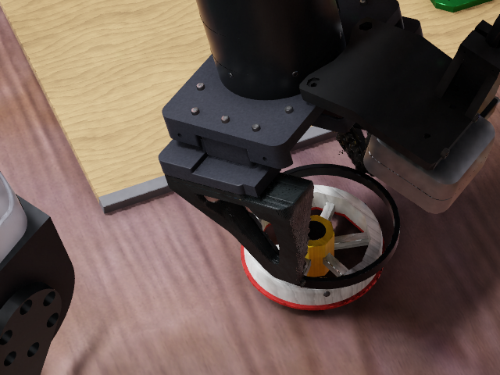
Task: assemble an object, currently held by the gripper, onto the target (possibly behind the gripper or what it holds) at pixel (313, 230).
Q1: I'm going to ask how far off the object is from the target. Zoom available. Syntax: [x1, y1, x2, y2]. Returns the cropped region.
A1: [170, 90, 440, 360]
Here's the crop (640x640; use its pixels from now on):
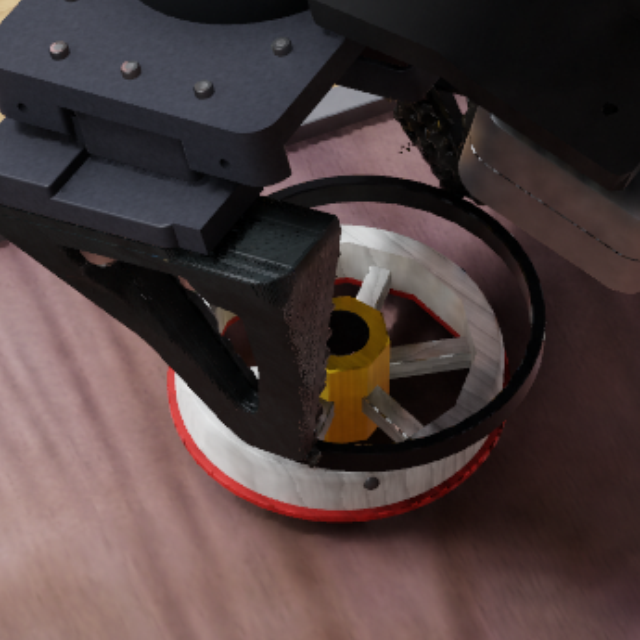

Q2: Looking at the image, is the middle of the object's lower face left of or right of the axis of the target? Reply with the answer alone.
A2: Right

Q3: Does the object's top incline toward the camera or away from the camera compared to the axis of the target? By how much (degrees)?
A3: 0.5 deg toward
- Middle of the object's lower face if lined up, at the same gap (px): (339, 328)
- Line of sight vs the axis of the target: 39.5 deg
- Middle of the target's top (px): (339, 333)
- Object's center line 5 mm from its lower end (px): (363, 313)
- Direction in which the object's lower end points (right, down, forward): [0.02, 0.65, 0.76]
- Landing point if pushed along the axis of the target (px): (363, 334)
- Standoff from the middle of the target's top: 1.6 mm
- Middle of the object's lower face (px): (363, 329)
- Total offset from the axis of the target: 4.8 mm
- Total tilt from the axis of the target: 0.5 deg
